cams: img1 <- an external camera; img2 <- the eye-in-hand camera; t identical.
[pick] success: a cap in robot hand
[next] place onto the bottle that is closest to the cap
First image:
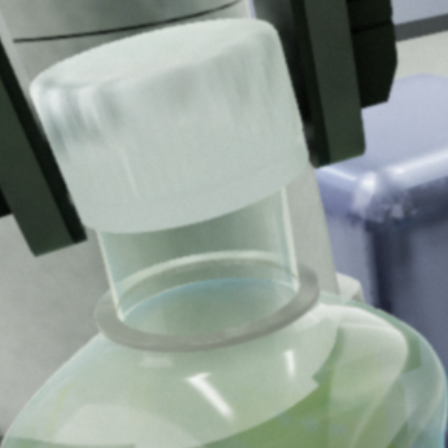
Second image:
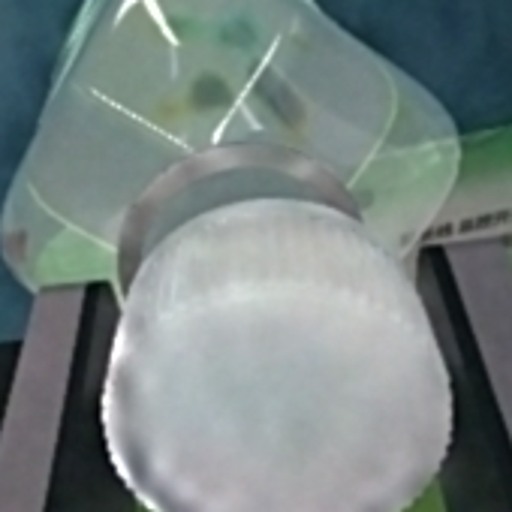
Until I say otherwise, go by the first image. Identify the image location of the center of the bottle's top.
(208, 292)

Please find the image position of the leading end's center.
(194, 182)

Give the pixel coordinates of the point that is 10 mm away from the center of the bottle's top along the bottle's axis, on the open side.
(195, 226)

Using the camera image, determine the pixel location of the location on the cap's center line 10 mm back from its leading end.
(170, 109)

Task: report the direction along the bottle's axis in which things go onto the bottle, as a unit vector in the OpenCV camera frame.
[0.07, 0.87, 0.50]

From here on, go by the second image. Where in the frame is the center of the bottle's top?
(242, 265)

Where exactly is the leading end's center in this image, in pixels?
(268, 333)

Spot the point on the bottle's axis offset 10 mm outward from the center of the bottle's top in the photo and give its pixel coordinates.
(253, 304)

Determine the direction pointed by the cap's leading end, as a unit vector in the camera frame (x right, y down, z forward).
[0.08, -0.51, 0.85]

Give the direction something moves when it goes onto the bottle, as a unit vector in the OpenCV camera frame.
[-0.03, -0.50, 0.87]

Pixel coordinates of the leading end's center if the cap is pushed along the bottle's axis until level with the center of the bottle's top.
(249, 266)

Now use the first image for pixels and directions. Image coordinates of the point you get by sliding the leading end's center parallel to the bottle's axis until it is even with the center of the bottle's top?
(214, 292)
